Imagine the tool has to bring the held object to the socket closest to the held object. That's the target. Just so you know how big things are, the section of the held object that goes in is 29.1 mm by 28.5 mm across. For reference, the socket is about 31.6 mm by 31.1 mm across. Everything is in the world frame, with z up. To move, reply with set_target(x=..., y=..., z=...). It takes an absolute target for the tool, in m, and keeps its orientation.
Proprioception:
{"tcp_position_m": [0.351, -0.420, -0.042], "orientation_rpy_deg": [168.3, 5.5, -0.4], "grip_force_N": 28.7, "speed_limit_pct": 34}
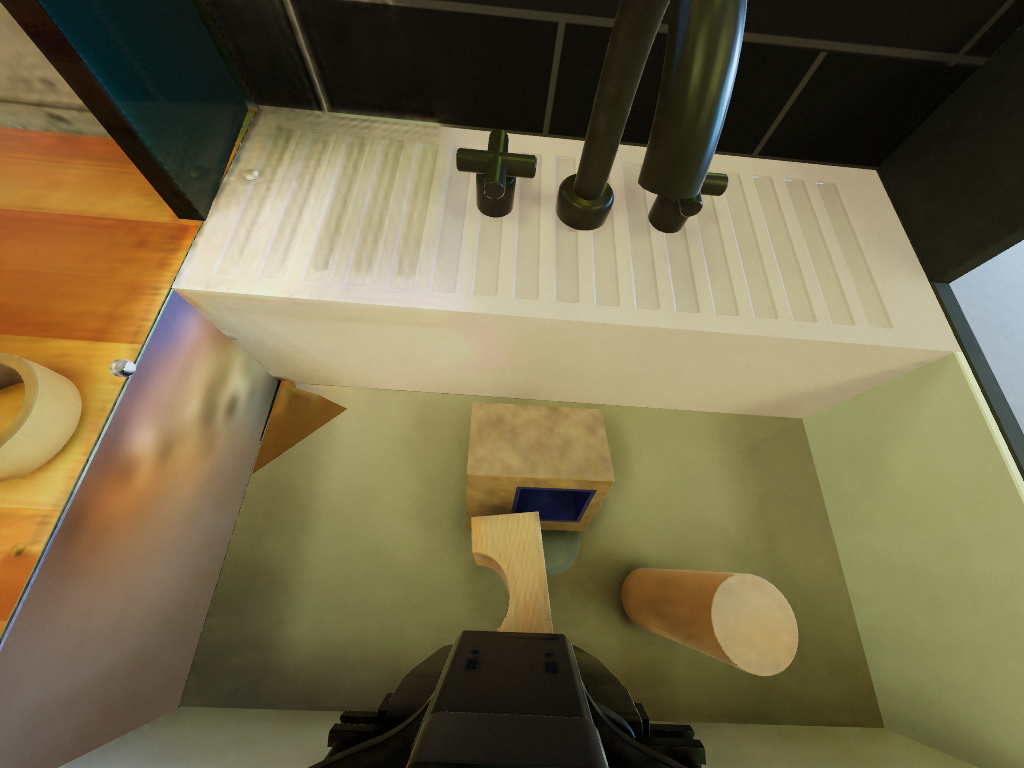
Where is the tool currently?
[0.351, -0.420, -0.042]
